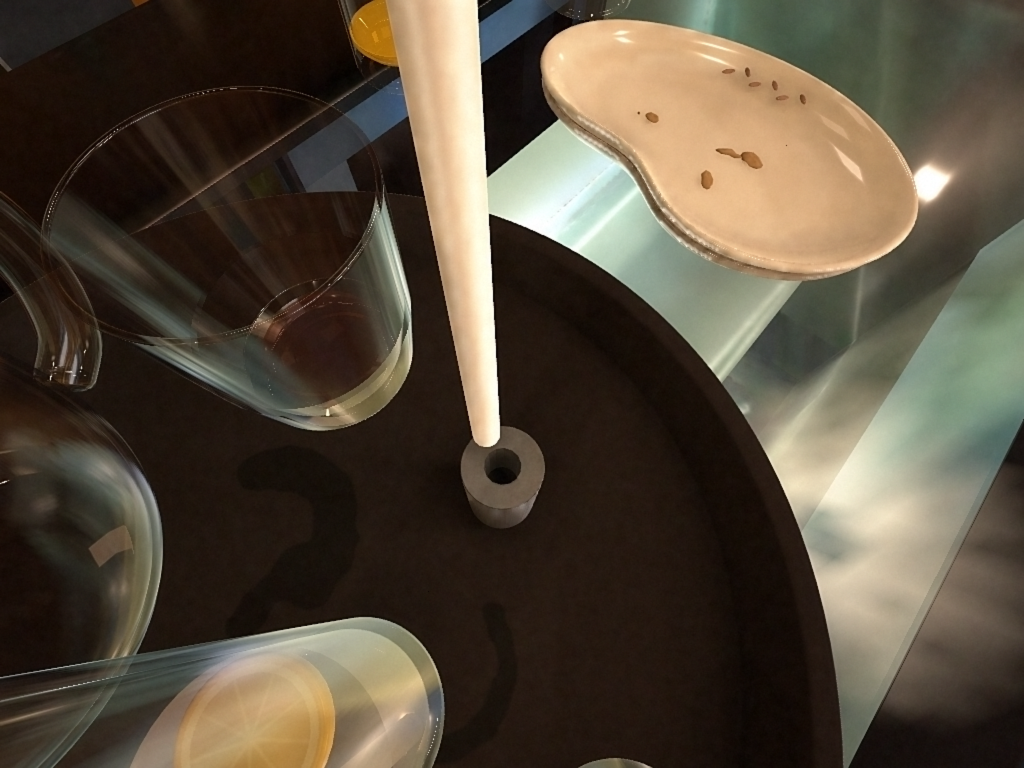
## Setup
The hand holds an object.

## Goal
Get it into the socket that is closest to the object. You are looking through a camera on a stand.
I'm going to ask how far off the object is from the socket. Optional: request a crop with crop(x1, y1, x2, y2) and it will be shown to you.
crop(430, 370, 560, 500)
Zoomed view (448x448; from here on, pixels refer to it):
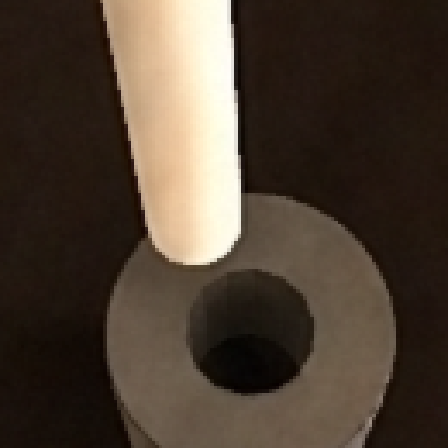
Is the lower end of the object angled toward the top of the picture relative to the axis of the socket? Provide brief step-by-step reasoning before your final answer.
Lower end at (194, 221)
30 mm back along its center line: (175, 67)
If it were straight, that would be at (184, 91)
The difference has a component of 24.1 px toward the top of the picture
At about 13.64 px/mm, that's 24.1 / 13.64 = 1.8 mm
Its tail end leans asin(1.8 / 30) = 3° that way, so its lower end points toward the bottom of the picture
=> No
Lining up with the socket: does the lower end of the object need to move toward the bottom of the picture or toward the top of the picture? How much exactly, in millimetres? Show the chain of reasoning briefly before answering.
Lower end at (194, 221), socket at (250, 331)
Gap along the axis ≈ 6.9 mm
Pushed straight in, it lands at (196, 243)
Its miss has a component of 87.0 px toward the top of the picture
Scale that way ≈ 11.19 px/mm
Offset = 87.0 / 11.19 = 7.8 mm
=> 7.8 mm down
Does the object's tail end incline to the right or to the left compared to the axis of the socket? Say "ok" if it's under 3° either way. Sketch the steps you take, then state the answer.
Lower end at (194, 221)
30 mm back along its center line: (175, 67)
If it were straight, that would be at (184, 91)
The difference has a component of 10.2 px to the left
At about 14.7 px/mm, that's 10.2 / 14.7 = 0.7 mm
Its tail end leans asin(0.7 / 30) = 1° that way, so its lower end points to the right
=> ok
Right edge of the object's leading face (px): (241, 220)
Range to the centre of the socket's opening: 14.7 cm
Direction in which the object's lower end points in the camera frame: [0.00, 0.44, 0.90]
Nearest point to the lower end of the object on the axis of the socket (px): (250, 311)
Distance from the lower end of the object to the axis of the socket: 9.2 mm
